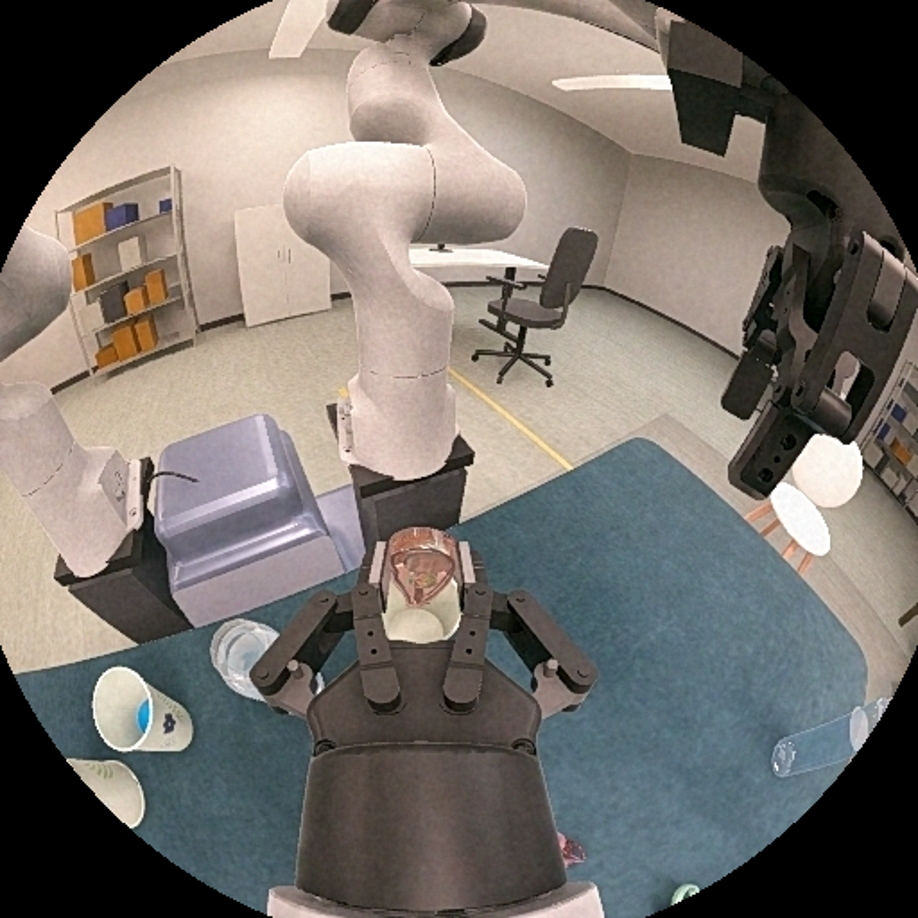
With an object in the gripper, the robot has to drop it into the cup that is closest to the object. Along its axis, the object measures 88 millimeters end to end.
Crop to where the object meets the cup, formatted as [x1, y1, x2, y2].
[350, 520, 530, 700]
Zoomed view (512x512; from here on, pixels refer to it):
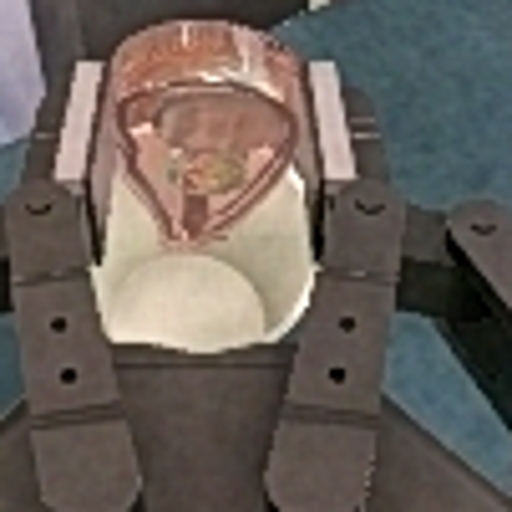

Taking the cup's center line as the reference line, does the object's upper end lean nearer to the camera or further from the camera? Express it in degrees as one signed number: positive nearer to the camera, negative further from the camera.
1

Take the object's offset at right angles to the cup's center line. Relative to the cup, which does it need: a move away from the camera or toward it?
away

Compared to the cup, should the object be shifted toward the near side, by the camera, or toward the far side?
Toward the far side, 5.3 mm.

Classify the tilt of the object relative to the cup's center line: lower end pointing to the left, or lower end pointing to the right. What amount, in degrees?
left, 3°

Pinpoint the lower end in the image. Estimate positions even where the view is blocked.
(181, 234)

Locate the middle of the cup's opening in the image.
(184, 238)

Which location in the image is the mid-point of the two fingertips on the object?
(206, 115)

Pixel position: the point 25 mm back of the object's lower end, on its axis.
(186, 192)

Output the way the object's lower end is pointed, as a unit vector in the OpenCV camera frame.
[-0.16, 0.73, 0.66]

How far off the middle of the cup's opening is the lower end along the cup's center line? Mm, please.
Can't tell exactly from this far: about 11 to 40 mm. A closer look would help.

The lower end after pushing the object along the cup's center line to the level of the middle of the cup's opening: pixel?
(181, 255)

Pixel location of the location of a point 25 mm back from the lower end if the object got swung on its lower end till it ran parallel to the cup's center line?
(180, 191)
